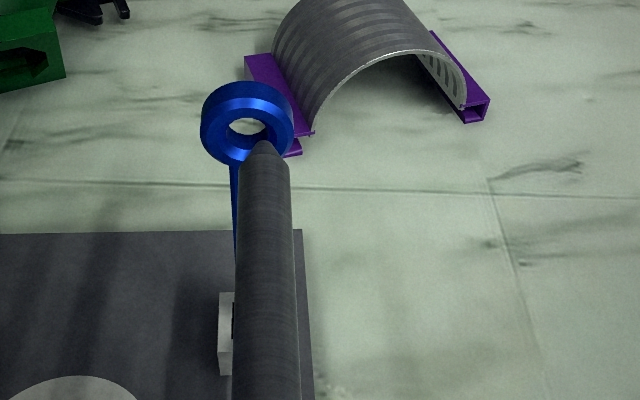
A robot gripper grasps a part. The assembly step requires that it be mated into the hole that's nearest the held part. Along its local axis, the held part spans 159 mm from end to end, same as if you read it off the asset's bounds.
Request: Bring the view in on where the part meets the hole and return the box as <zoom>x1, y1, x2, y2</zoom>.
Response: <zoom>140, 0, 500, 360</zoom>
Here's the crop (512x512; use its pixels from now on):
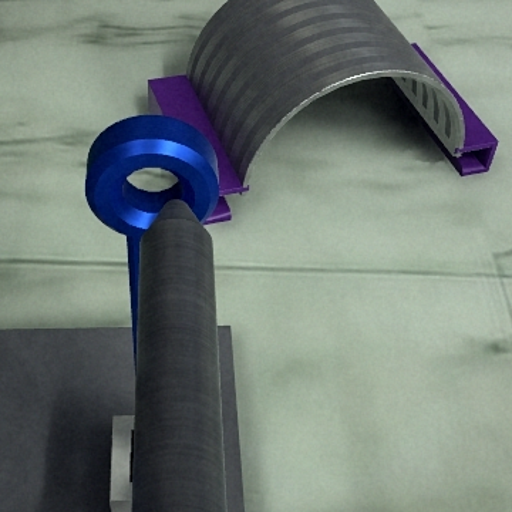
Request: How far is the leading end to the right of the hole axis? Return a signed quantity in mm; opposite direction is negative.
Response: 4
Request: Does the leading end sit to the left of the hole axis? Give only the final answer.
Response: no
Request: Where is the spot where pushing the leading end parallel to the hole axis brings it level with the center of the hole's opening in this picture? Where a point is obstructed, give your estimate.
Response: (174, 121)
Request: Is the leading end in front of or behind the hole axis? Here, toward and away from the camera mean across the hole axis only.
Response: in front
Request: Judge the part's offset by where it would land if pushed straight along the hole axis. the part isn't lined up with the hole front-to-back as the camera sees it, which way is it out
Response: forward, toward the camera
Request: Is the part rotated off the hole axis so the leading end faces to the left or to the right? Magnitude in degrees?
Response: 0°
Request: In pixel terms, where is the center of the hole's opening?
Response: (152, 198)
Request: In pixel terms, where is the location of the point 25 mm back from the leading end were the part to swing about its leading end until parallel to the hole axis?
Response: (178, 318)
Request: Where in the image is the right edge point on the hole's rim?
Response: (192, 198)
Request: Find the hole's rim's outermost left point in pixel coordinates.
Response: (112, 198)
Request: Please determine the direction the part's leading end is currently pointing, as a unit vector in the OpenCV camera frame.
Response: [-0.07, -0.73, 0.68]
